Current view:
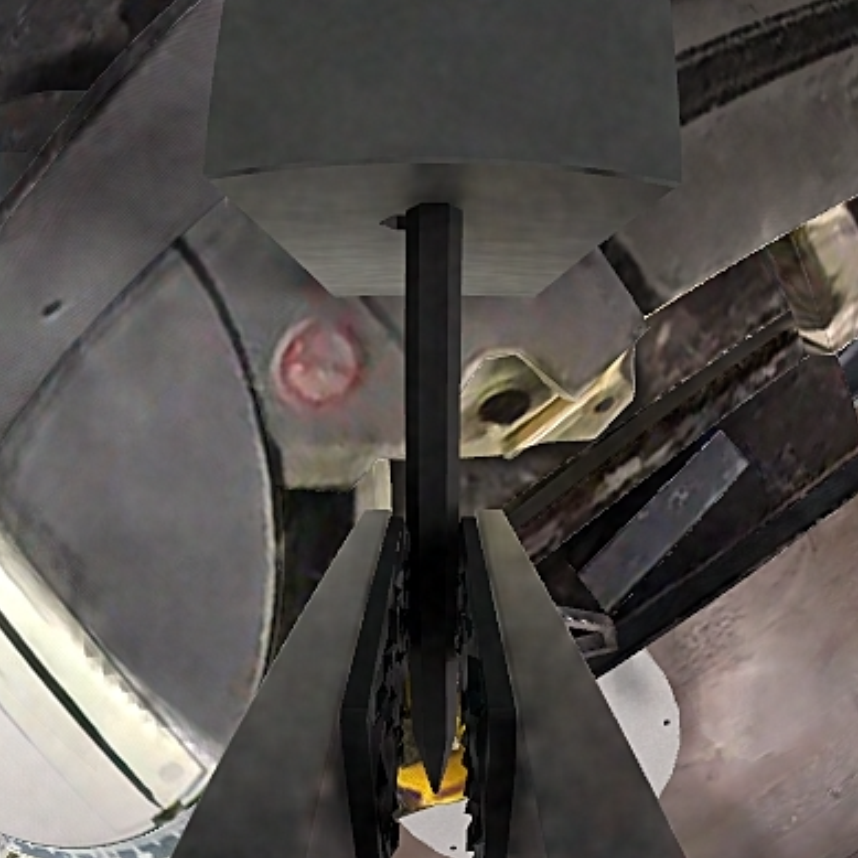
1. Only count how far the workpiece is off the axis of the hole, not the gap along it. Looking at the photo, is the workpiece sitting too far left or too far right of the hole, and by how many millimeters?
Too far right, 3.3 mm
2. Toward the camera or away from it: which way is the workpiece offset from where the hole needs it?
Toward
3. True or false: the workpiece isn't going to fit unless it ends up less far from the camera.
False
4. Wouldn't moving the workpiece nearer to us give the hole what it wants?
No
